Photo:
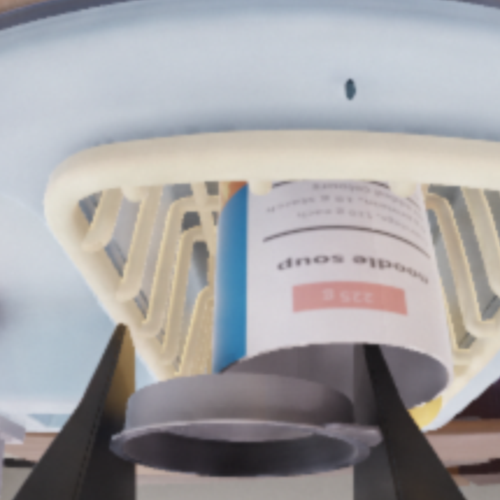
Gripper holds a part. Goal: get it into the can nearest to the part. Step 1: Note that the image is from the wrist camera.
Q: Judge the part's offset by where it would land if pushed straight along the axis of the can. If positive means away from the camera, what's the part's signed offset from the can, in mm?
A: +4 mm
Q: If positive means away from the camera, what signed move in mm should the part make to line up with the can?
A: -4 mm
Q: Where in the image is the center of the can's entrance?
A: (332, 389)
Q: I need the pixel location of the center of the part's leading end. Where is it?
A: (240, 413)
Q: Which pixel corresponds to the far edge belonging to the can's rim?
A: (324, 420)
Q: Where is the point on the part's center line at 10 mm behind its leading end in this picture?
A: (239, 450)
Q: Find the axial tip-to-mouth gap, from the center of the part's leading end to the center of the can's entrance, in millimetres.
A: 5
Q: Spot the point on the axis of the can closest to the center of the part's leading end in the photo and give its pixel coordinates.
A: (333, 407)
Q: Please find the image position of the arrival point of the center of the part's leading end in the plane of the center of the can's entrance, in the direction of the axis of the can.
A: (241, 395)
